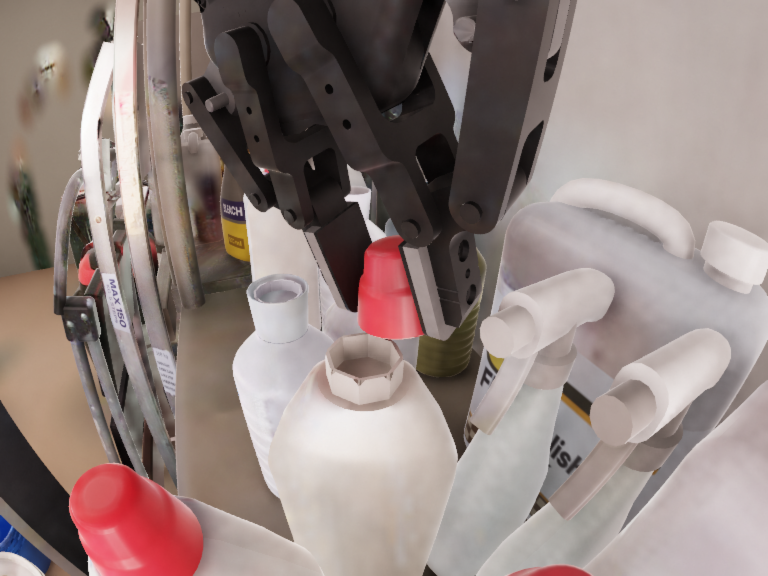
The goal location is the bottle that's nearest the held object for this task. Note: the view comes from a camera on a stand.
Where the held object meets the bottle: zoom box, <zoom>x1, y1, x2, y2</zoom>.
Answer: <zoom>270, 190, 500, 420</zoom>
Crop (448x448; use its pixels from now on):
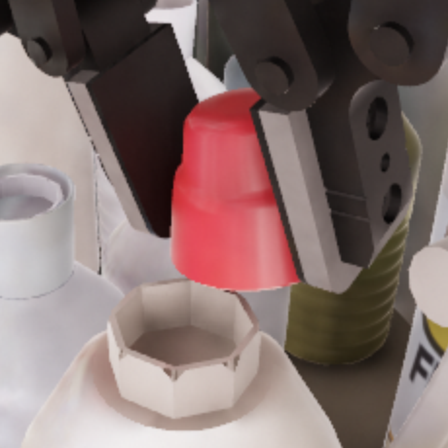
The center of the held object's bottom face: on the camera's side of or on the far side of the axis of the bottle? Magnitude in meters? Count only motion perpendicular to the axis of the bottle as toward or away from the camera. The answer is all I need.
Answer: 0.012 m to the far side
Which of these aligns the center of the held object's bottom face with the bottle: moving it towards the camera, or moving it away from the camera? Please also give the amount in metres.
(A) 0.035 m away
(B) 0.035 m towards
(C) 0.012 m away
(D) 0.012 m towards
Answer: D
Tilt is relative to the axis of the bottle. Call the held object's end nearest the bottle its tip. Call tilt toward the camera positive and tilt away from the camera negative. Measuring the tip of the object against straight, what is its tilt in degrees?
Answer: +3°
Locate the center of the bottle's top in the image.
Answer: (183, 319)
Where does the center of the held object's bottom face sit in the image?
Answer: (261, 242)
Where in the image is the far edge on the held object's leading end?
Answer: (260, 200)
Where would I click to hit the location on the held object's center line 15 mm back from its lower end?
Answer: (251, 171)
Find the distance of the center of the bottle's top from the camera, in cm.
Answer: 14.3 cm
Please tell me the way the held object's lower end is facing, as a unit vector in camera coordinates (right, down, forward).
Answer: [0.14, 0.89, 0.43]
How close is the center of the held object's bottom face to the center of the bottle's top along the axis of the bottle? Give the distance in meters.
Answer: 0.010 m
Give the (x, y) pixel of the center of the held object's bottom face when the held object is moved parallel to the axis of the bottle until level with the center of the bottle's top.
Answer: (258, 284)
